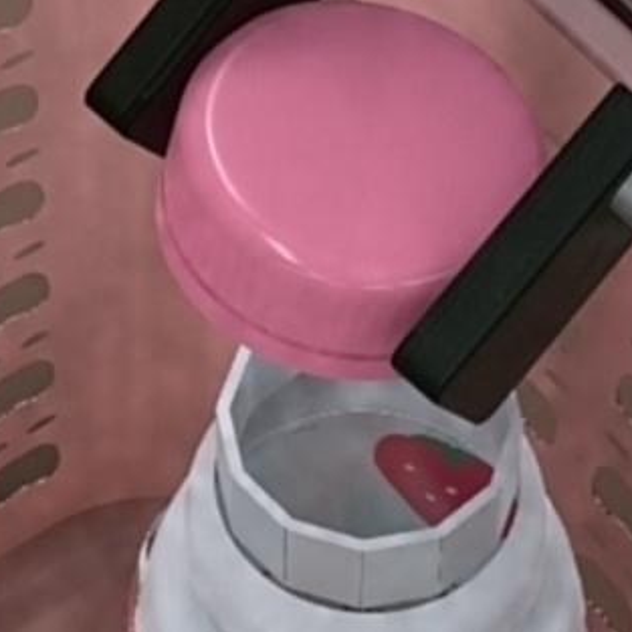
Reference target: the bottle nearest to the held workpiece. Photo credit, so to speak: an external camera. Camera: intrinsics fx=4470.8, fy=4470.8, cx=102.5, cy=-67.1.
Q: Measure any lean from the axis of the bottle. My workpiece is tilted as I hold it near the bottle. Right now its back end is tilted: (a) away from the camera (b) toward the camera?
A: a
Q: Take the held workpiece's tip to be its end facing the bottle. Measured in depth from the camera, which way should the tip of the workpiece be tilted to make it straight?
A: Away from the camera
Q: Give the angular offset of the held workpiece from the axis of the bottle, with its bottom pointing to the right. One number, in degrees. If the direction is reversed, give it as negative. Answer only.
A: -9
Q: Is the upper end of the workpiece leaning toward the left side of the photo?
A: No
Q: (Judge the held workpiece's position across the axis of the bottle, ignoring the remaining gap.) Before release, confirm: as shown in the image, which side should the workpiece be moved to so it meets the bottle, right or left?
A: Right
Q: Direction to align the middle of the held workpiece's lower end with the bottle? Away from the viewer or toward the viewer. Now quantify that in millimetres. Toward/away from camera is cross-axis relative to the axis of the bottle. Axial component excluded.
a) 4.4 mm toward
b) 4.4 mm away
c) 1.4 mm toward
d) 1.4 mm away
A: a
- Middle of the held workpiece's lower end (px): (340, 227)
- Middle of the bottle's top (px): (369, 416)
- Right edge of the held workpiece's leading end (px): (523, 254)
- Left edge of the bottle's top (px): (217, 409)
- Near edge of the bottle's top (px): (364, 551)
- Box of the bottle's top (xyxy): [217, 286, 522, 549]
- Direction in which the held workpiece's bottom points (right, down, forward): [-0.14, 0.65, 0.74]
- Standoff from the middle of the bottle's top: 31.9 mm
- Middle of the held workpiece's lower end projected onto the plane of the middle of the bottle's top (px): (335, 381)
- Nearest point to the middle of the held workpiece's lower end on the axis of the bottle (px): (376, 263)
